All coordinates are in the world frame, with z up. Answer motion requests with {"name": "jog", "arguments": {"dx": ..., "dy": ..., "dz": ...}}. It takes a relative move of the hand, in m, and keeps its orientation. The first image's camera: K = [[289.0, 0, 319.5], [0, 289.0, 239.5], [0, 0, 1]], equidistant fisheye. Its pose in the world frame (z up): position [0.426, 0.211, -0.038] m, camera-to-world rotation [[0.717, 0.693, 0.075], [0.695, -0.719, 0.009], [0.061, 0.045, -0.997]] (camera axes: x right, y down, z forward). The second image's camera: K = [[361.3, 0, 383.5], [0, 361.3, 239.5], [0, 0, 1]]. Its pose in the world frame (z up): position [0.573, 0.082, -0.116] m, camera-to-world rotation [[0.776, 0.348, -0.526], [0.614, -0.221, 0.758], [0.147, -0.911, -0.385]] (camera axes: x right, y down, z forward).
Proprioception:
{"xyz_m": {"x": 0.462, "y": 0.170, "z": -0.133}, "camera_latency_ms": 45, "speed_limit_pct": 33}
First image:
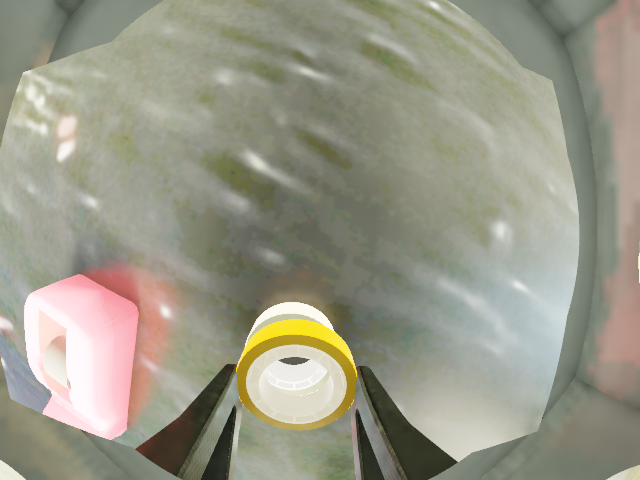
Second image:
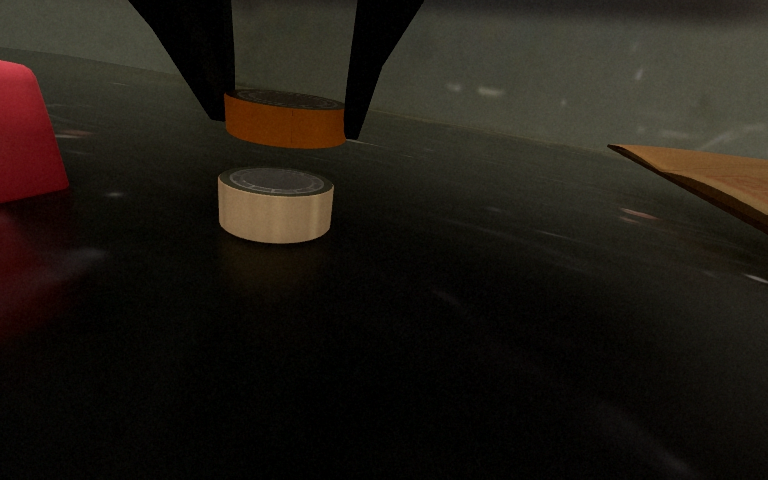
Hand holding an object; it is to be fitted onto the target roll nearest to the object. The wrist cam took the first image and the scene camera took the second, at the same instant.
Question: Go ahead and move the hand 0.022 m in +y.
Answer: {"name": "jog", "arguments": {"dx": 0.000, "dy": 0.022, "dz": 0.000}}
